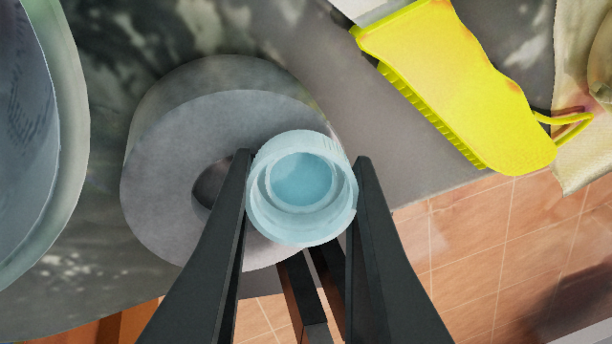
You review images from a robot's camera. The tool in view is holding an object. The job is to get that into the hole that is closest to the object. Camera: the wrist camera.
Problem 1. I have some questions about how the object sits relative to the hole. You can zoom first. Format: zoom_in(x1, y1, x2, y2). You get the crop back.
zoom_in(100, 0, 430, 330)
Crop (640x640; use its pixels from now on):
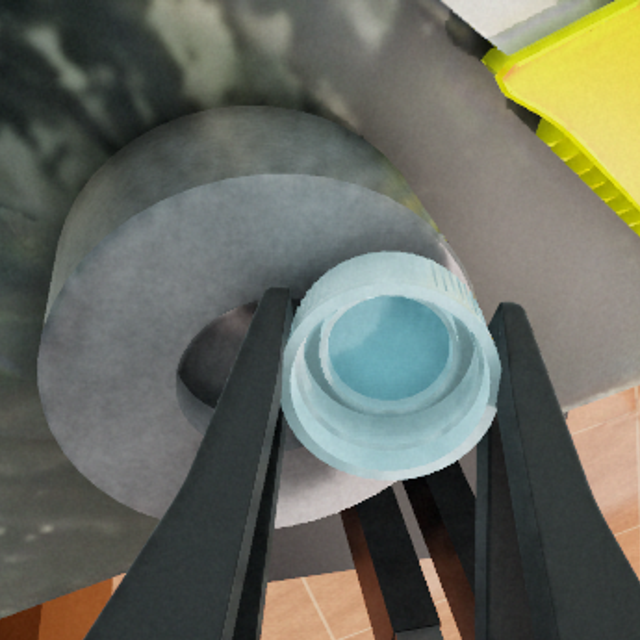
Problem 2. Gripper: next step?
Swing the object's tail end 11° right and 13° away from the camera, pivoting on its leading end. Move the object 19 mm left and 5 mm away from the camera. Then push it straight in.
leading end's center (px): (388, 339)
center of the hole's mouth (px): (276, 380)
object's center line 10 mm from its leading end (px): (389, 368)
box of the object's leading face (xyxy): [294, 249, 482, 420]
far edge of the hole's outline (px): (302, 446)
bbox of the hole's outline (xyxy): [176, 298, 370, 453]
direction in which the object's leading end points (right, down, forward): [-0.03, -0.42, 0.91]
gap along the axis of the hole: 6 mm
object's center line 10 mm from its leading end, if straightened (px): (405, 376)
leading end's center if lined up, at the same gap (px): (281, 402)
